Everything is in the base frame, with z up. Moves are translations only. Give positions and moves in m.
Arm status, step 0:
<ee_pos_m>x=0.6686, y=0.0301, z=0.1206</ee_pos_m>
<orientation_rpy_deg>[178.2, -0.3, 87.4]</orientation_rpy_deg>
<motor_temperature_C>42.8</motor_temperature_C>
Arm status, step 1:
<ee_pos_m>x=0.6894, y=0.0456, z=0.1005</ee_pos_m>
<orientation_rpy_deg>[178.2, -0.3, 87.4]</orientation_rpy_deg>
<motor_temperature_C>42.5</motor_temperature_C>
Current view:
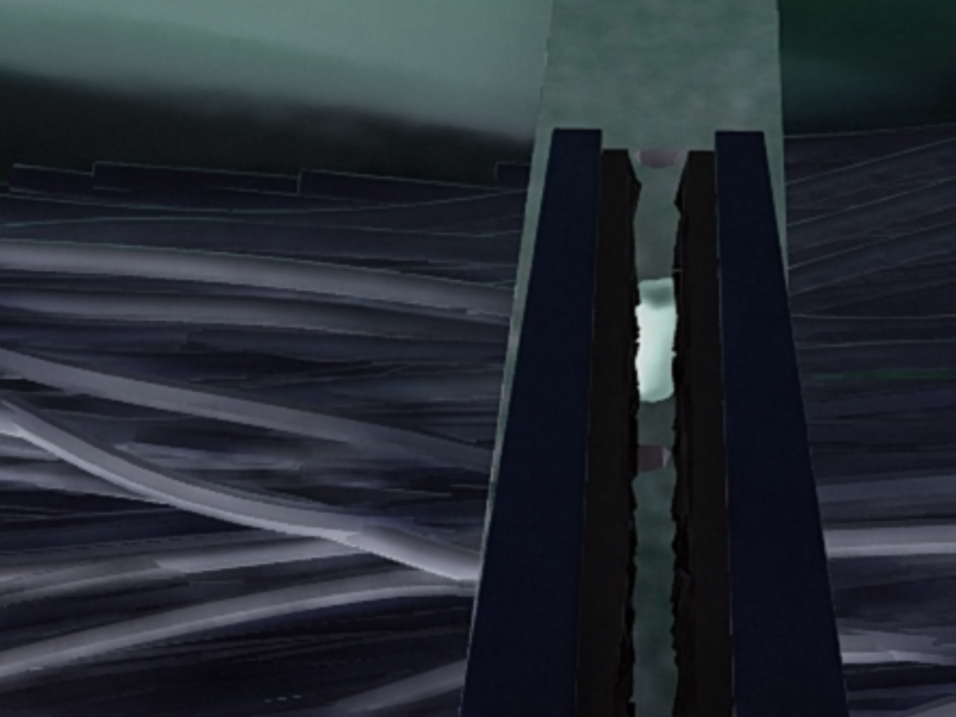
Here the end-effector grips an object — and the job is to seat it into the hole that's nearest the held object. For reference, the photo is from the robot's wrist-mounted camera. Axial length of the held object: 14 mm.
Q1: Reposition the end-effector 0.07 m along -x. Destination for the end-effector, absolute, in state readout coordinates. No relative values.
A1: x=0.6194, y=0.0456, z=0.1005

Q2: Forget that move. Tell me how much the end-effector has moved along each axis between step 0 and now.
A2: x=0.0208, y=0.0155, z=-0.0201
